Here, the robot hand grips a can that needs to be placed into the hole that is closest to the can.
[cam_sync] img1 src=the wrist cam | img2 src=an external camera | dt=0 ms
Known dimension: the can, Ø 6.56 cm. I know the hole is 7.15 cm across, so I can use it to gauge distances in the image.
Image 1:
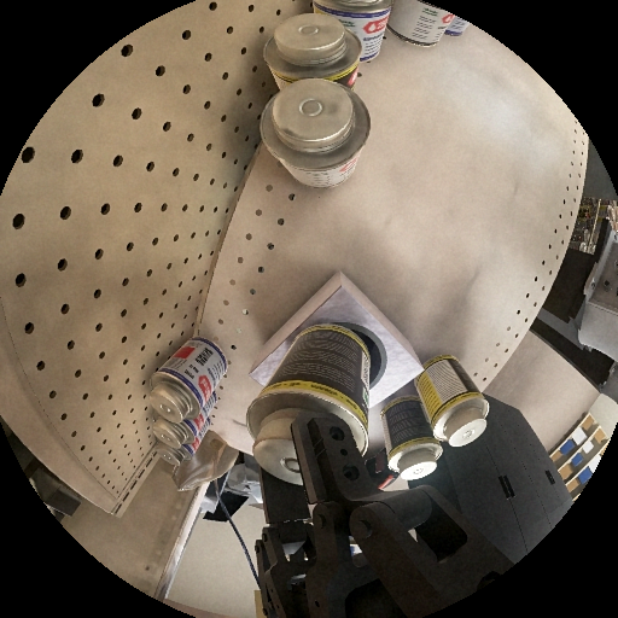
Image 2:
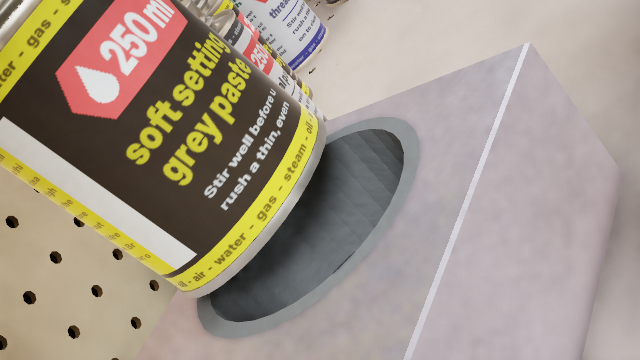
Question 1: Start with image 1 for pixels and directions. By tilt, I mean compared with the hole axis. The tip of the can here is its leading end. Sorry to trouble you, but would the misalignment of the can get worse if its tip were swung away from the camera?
Yes
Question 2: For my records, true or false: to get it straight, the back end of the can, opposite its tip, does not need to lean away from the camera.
False
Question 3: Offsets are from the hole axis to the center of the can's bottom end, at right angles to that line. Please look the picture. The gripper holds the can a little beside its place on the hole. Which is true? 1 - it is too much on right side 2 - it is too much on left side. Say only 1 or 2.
2
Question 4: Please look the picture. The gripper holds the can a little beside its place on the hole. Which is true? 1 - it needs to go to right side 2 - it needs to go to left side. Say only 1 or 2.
1
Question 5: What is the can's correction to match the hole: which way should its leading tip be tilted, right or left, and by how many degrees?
Left, 8 degrees
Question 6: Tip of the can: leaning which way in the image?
Right
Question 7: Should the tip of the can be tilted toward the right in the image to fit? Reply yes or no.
no
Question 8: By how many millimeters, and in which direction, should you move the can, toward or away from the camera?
10.7 mm away from the camera
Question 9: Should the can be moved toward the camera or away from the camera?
away from the camera
